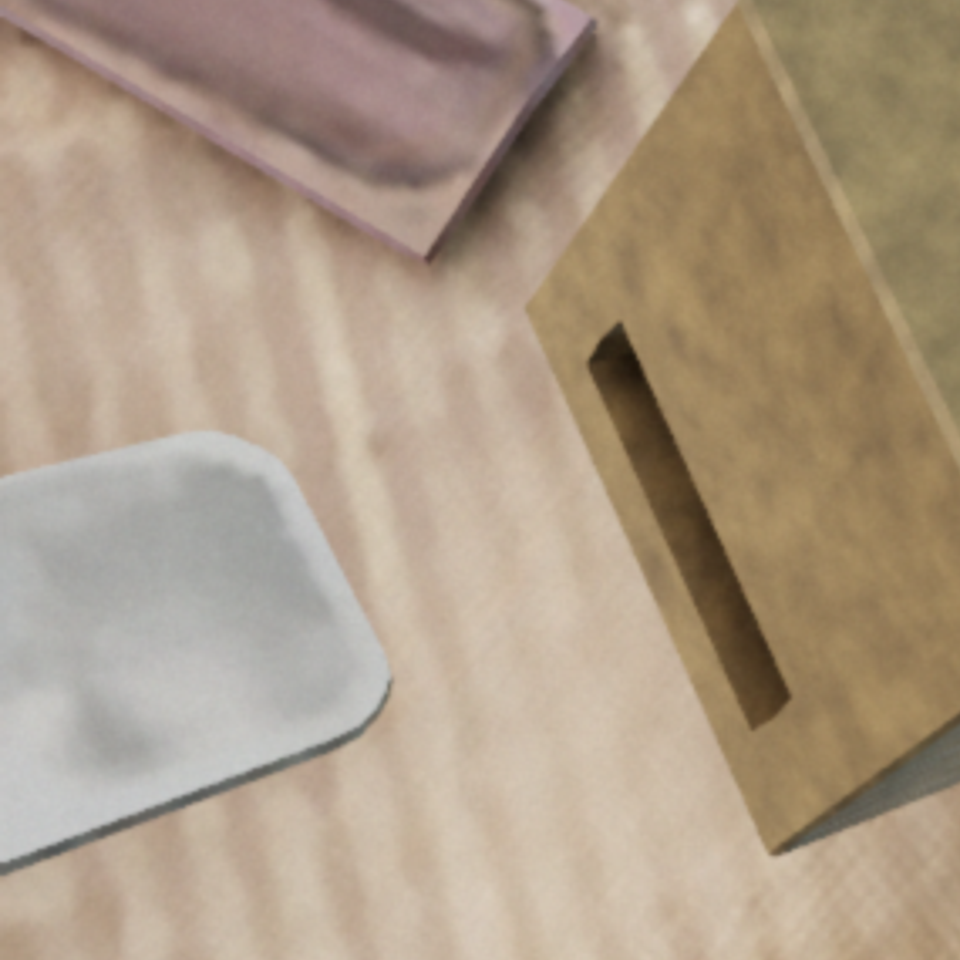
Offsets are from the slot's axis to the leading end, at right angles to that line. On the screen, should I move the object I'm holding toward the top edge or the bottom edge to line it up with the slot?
bottom
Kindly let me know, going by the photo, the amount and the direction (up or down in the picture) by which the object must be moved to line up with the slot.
Down, 4 mm
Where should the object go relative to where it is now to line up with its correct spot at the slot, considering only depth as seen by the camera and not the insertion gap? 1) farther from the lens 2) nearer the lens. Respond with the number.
1
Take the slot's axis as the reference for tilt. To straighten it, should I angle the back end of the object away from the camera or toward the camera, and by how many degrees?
Toward the camera, 4 degrees
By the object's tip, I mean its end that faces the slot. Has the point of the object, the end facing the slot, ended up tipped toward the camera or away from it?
Toward the camera
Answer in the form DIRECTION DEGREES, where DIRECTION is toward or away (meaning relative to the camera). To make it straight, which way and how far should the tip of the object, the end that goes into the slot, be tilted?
away 4
